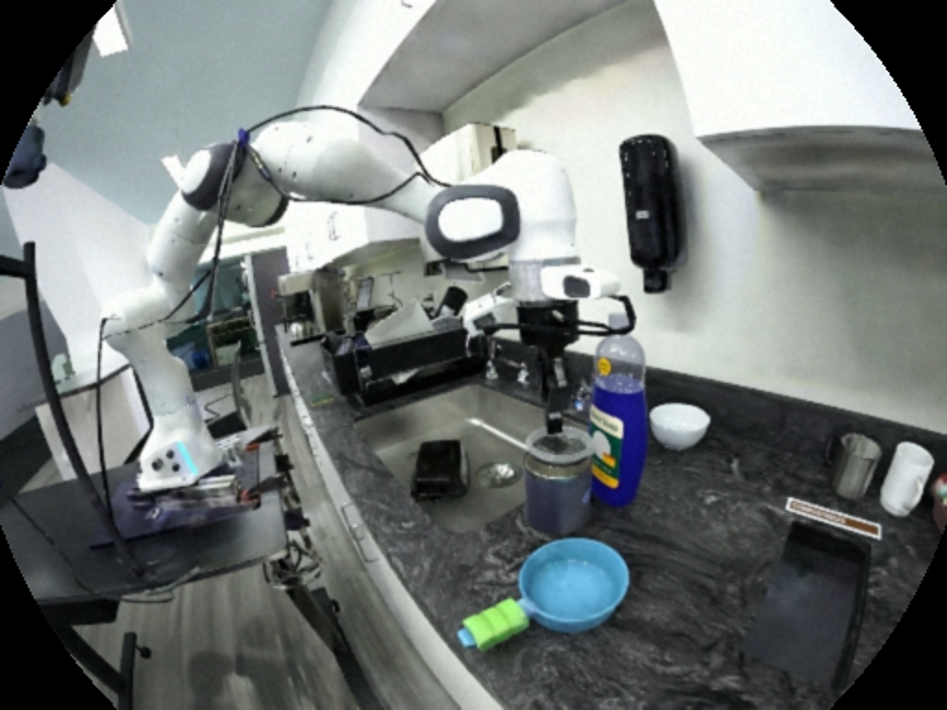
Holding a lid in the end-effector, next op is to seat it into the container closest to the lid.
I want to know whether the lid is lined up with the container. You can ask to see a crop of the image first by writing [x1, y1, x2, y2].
[450, 360, 640, 550]
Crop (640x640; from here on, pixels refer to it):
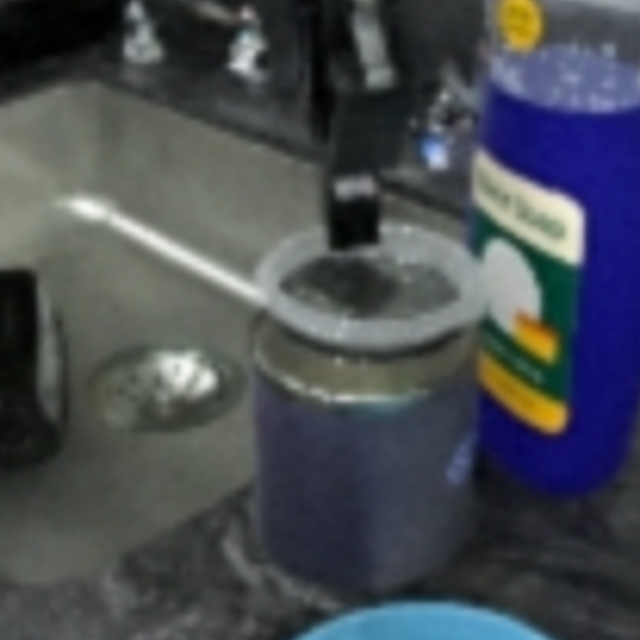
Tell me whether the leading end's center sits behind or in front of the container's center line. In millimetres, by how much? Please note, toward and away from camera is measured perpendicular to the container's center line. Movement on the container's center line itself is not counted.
Hard to tell from this view: somewhere between 6.0 mm in front and 13.0 mm behind. A closer look or another angle would help.
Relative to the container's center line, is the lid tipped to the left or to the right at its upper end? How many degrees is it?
right, 3°
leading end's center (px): x=370, y=313
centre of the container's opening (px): x=366, y=330
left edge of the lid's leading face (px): x=269, y=310
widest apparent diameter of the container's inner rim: 215 px
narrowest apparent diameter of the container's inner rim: 117 px
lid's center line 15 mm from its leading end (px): x=372, y=279
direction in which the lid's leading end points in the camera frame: [0.05, 0.97, 0.24]
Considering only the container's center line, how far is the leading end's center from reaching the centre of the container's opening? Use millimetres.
Unclear at this size: roughly 0 to 28 mm. A closer look would settle it.
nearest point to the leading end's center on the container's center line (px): x=366, y=322
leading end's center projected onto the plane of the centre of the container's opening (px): x=370, y=320
